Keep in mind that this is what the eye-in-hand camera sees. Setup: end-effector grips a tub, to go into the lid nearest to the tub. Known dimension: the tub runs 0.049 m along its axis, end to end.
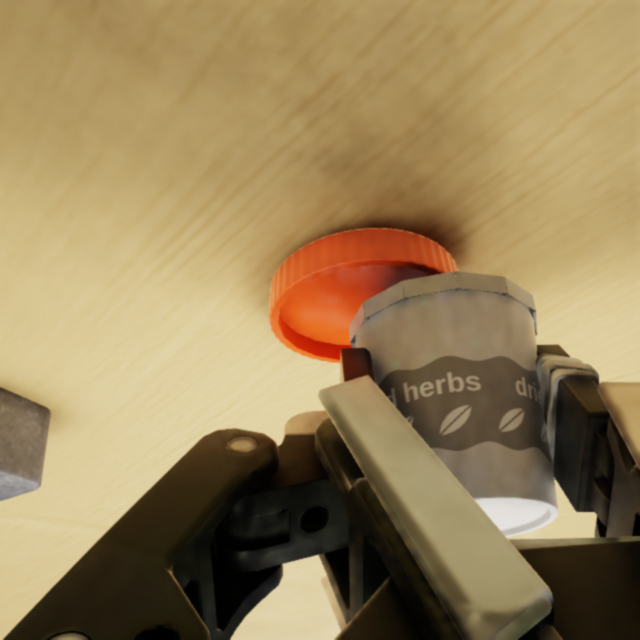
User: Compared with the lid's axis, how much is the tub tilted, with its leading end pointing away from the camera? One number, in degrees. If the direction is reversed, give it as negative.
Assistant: -1
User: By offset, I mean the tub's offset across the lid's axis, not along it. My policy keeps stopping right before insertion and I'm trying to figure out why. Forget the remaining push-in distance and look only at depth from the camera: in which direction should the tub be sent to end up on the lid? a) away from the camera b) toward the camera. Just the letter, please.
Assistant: a
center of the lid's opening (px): (367, 317)
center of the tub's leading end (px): (441, 322)
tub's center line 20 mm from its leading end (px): (452, 397)
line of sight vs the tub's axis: 61°
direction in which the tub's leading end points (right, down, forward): [-0.04, -0.86, 0.50]
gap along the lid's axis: 8.3 mm
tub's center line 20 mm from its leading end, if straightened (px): (454, 396)
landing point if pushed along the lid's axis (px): (436, 294)
